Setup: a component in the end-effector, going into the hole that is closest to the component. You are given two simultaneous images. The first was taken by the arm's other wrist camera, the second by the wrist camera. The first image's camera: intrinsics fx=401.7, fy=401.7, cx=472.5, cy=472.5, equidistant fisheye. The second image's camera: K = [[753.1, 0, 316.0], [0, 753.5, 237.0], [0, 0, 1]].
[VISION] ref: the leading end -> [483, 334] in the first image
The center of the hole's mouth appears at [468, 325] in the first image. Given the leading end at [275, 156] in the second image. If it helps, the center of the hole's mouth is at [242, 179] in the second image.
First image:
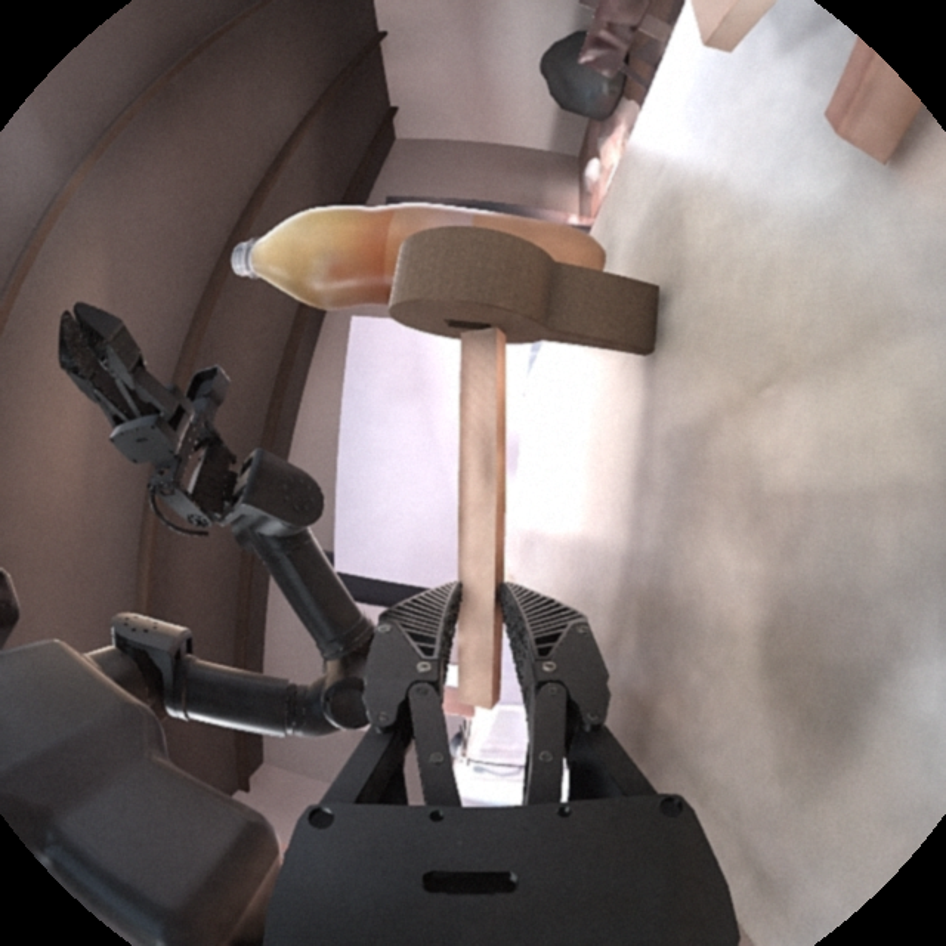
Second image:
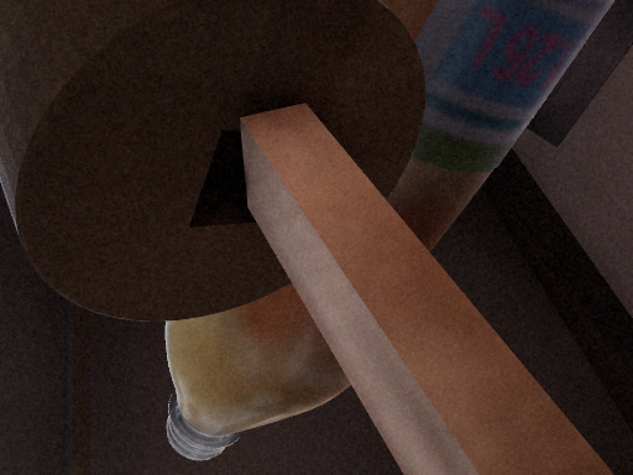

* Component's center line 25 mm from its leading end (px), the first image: [483, 382]
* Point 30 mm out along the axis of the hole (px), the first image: [459, 384]
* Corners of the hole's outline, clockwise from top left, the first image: [443, 319], [489, 323], [492, 331], [448, 326]
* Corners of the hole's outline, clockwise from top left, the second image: [221, 130], [298, 130], [260, 222], [189, 227]
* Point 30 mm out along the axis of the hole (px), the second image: [316, 299]
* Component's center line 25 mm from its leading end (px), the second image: [332, 238]
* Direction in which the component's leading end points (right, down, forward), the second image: [-0.39, -0.58, 0.71]
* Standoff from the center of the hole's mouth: 3.0 mm
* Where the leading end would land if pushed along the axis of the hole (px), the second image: [268, 146]
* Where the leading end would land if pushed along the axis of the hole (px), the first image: [484, 328]
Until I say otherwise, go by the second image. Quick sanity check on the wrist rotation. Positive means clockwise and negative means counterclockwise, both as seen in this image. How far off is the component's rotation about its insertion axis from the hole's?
-19°
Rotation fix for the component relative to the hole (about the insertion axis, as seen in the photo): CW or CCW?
CW
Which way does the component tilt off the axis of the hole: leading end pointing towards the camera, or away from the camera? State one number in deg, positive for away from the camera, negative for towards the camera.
11
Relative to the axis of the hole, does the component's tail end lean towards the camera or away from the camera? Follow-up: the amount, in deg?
11° towards
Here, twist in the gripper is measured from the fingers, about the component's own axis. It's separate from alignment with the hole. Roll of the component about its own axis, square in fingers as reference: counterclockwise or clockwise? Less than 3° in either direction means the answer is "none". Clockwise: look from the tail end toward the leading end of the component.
Counterclockwise
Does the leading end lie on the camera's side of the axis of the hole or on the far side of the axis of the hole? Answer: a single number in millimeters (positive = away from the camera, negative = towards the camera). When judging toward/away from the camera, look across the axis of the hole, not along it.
-3.8
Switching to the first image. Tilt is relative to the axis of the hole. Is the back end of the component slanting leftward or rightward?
It slants rightward.
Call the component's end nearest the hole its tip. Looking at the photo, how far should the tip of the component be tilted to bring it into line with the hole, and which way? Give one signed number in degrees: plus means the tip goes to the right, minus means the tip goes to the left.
7°
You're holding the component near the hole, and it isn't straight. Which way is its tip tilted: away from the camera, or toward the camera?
away
